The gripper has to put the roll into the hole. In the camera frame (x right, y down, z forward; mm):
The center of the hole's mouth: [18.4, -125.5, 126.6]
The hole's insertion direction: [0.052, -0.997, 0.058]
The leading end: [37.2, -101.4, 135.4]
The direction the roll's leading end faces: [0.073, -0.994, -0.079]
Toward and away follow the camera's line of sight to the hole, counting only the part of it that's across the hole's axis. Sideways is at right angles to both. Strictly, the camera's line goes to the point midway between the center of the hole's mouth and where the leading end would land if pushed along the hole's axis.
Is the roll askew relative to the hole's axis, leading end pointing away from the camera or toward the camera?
Toward
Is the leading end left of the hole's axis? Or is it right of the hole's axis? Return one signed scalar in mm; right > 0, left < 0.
+17.9
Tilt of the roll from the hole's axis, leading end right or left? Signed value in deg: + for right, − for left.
+2.5
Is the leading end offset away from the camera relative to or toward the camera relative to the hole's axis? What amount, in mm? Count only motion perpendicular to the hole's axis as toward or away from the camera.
Away, 13.4 mm
